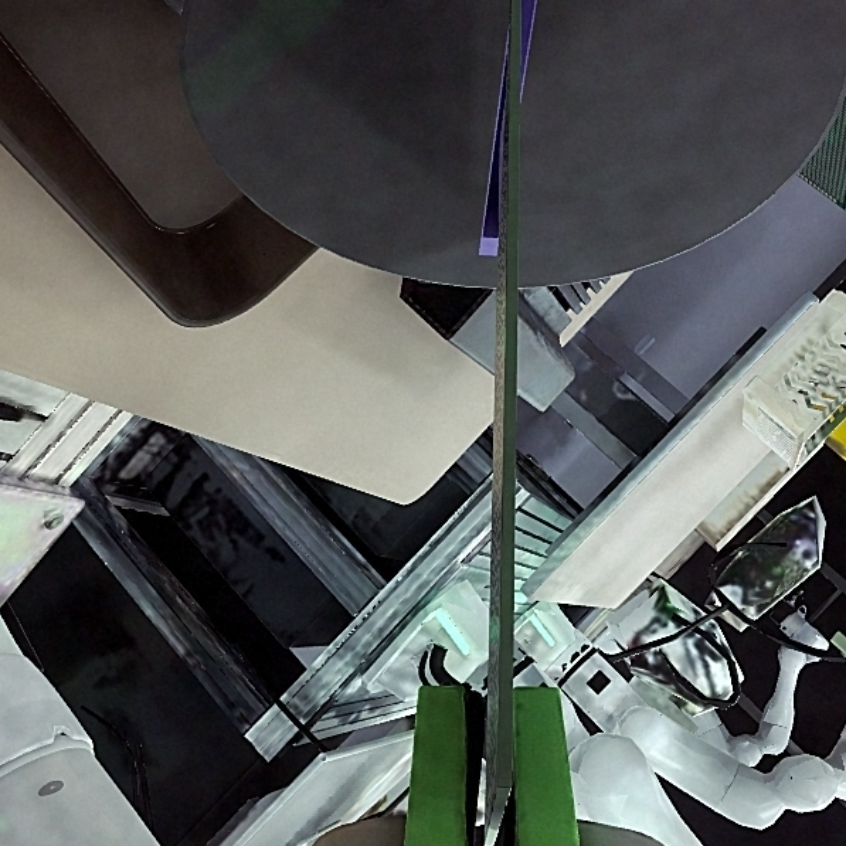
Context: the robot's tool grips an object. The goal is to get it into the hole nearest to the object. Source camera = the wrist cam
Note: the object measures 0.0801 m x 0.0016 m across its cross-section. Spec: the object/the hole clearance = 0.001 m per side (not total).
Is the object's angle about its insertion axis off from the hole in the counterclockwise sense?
Yes.
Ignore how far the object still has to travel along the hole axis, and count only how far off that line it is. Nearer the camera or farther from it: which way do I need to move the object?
Farther from it.
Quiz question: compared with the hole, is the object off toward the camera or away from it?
Toward it
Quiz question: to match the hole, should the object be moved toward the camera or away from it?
Away from it
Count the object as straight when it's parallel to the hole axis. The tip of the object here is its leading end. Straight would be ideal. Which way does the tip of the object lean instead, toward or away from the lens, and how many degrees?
Away from the lens, 2°
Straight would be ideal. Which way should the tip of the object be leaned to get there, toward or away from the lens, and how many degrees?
Toward the lens, 2°
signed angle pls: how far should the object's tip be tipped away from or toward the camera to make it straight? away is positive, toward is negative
-2°
